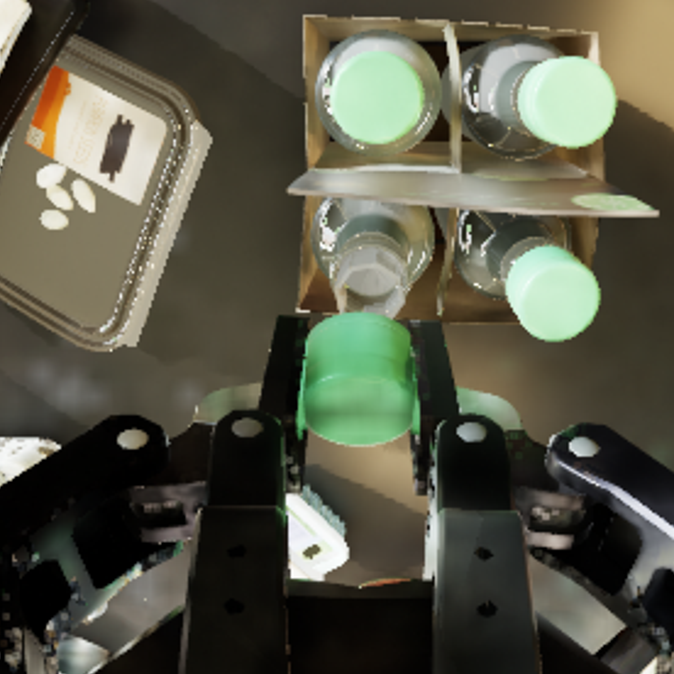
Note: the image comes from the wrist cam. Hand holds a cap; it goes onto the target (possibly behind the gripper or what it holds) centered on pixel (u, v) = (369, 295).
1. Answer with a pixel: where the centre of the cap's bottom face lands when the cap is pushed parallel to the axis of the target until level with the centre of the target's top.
(364, 295)
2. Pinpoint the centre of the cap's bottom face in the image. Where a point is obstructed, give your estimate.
(360, 351)
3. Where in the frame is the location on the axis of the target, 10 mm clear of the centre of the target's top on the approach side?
(369, 307)
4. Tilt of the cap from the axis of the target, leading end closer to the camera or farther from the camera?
Closer
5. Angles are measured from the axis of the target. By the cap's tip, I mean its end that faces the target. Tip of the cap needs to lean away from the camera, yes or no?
Yes
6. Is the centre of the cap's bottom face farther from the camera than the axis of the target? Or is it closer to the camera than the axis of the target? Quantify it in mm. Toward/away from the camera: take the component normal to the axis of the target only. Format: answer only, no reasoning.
0 mm
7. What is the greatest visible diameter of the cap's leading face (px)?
111
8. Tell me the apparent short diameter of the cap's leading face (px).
75
